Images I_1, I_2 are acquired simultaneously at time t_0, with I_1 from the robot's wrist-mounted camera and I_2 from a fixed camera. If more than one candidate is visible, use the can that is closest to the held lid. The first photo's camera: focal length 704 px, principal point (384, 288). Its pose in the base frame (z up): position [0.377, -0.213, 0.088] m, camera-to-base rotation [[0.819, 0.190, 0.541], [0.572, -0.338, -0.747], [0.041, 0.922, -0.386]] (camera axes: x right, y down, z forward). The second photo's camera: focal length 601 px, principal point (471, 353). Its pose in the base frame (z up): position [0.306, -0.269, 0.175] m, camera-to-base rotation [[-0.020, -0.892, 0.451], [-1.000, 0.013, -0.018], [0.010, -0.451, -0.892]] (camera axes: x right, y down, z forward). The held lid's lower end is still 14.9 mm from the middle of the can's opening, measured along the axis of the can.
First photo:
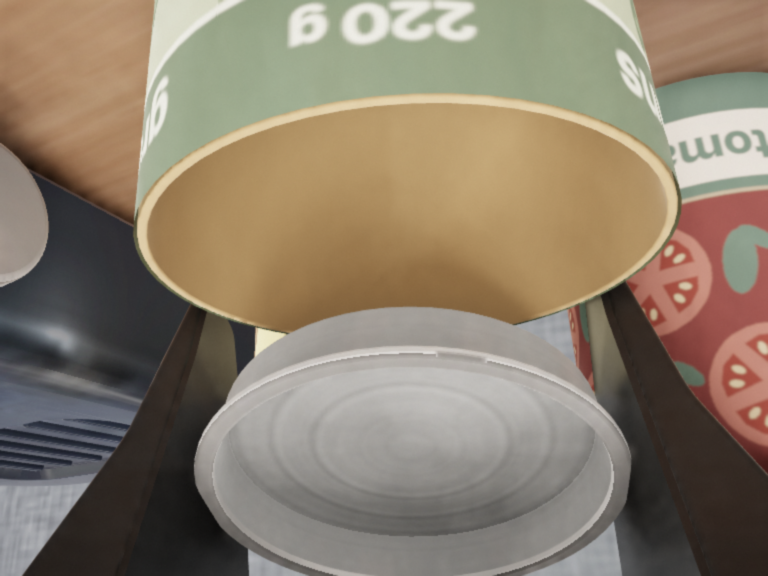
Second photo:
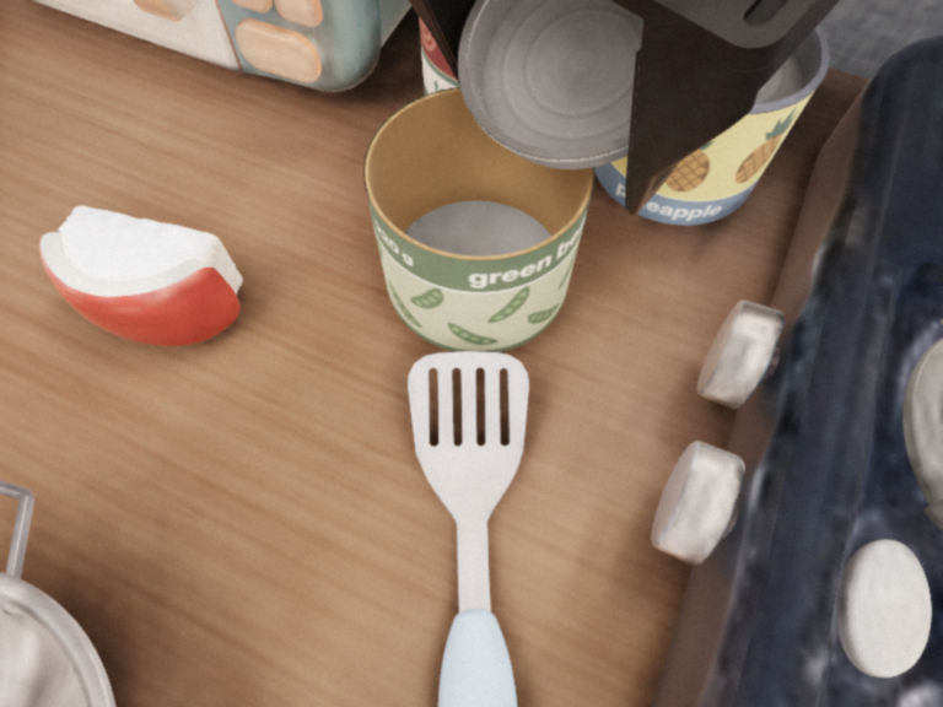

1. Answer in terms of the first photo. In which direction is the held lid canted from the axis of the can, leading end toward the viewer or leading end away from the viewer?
Away
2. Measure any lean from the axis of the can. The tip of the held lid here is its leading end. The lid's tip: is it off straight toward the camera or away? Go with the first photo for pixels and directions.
Away, by 24°.
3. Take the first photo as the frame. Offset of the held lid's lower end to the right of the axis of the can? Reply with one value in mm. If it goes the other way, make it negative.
-0.8
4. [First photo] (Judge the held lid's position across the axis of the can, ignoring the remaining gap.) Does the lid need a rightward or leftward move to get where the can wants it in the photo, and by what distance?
Rightward, 0.8 mm
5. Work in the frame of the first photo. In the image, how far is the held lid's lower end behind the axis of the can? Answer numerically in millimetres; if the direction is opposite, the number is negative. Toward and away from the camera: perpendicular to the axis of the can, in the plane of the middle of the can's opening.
34.8
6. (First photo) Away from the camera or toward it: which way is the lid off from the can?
away
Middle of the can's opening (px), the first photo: (405, 258)
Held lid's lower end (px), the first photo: (410, 436)
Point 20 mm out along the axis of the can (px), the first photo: (415, 421)
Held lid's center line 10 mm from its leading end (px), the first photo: (410, 492)
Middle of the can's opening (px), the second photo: (479, 165)
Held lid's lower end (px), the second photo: (583, 66)
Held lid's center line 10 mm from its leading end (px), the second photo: (578, 42)
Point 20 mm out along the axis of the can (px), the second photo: (481, 106)
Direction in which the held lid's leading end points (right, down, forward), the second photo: [0.29, 0.15, 0.95]
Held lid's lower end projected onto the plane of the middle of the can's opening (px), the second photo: (574, 111)
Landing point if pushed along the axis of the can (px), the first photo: (405, 346)
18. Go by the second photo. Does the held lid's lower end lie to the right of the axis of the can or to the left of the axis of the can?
Right
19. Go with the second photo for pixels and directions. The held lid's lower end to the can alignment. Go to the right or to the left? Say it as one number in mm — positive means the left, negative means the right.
24.6
